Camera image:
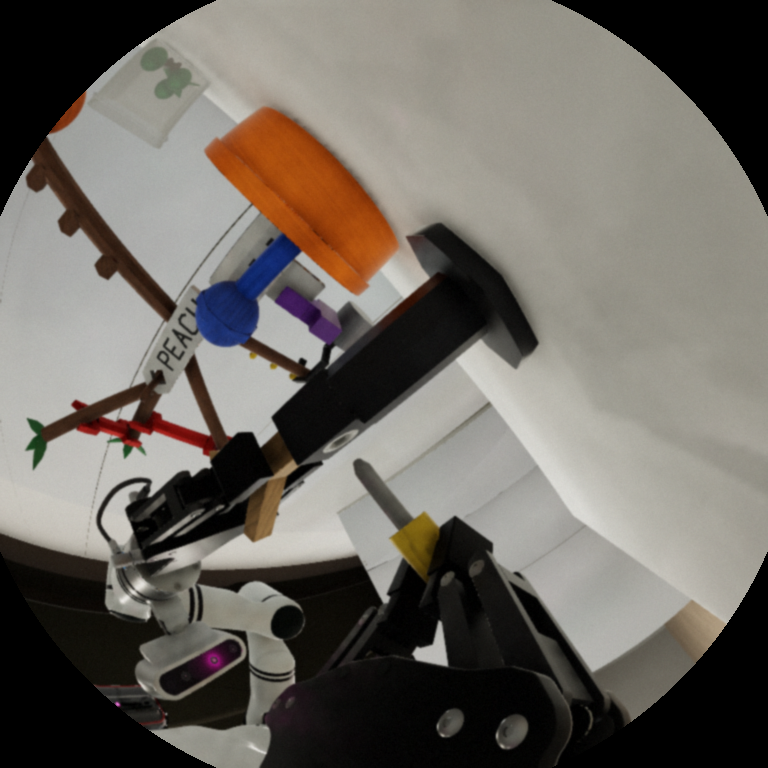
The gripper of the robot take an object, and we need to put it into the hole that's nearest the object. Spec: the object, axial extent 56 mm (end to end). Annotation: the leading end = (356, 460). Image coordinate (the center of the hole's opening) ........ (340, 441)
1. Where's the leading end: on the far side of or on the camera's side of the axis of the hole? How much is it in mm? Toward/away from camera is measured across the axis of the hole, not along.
4 mm to the far side

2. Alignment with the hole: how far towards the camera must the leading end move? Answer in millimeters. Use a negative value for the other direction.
4

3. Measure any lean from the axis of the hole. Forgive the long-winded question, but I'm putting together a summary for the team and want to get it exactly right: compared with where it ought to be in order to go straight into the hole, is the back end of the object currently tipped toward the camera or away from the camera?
Toward

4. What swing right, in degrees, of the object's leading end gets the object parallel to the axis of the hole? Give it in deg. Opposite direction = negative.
4

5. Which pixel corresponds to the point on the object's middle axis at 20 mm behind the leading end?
(391, 506)

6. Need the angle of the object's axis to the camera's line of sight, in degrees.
74

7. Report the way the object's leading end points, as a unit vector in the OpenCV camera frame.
[-0.61, -0.68, 0.42]

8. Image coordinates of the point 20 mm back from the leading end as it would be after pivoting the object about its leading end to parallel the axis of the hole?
(388, 508)

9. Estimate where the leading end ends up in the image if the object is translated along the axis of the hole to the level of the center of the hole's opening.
(344, 442)

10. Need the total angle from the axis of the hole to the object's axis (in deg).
9
